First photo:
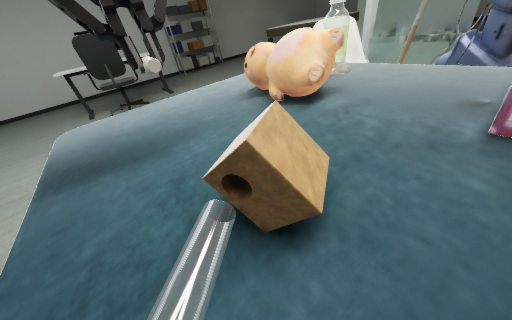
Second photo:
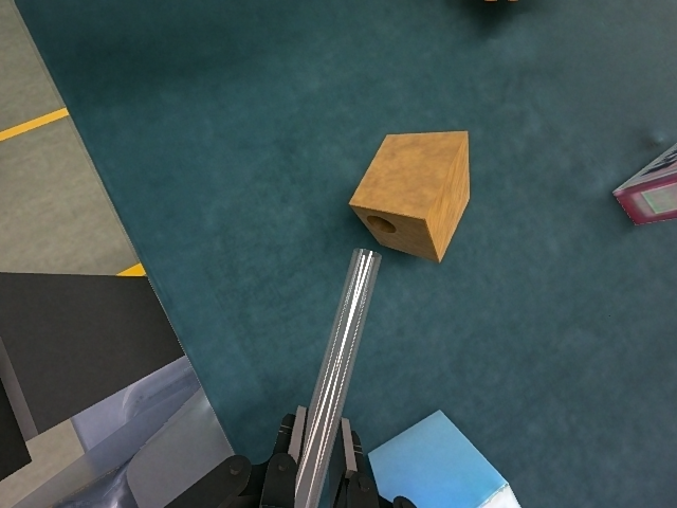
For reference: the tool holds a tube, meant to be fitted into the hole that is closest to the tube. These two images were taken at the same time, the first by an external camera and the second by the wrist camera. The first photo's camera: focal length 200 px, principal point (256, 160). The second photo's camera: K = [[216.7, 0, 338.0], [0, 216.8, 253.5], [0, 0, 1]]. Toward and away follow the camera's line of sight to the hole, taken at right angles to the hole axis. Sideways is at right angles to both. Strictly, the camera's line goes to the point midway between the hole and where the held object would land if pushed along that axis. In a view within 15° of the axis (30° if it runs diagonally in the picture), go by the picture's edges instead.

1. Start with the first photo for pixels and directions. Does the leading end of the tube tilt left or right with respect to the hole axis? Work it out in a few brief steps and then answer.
Leading end at (219, 211)
50 mm back along its center line: (180, 308)
If it were straight, that would be at (161, 304)
The difference has a component of 17.7 px right
At about 2.49 px/mm, that's 17.7 / 2.49 = 7.1 mm
Its rear end leans asin(7.1 / 50) = 8° that way, so its leading end points left
Answer: Left

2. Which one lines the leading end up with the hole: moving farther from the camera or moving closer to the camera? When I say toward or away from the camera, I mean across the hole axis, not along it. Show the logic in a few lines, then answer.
The first photo: leading end at (219, 211), hole at (236, 187)
The second photo: leading end at (367, 253), hole at (381, 224)
Let g be the gap along the axis, d the offset away from the first photo's camera, and s the offset to the right in the first photo
s ≈ -1.1 mm
In the first photo it looks 17.2 mm out along the axis: 0.79 g + 0.62 d = 17.2
In the second photo it looks 0.9 mm across the axis (right is positive): -0.67 d + 0.74 s = 0.9
Solving: g = 23.8 mm, d = -2.6 mm
Answer: Farther

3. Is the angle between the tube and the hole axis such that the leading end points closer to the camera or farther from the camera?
Farther

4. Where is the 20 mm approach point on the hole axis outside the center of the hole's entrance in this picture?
(223, 209)

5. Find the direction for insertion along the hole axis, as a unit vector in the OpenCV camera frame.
[0.35, -0.58, 0.74]

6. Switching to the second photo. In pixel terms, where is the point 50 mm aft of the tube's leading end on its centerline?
(348, 325)

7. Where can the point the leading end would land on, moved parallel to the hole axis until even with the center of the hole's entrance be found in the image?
(382, 223)

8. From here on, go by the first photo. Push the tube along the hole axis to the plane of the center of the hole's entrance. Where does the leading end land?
(236, 184)
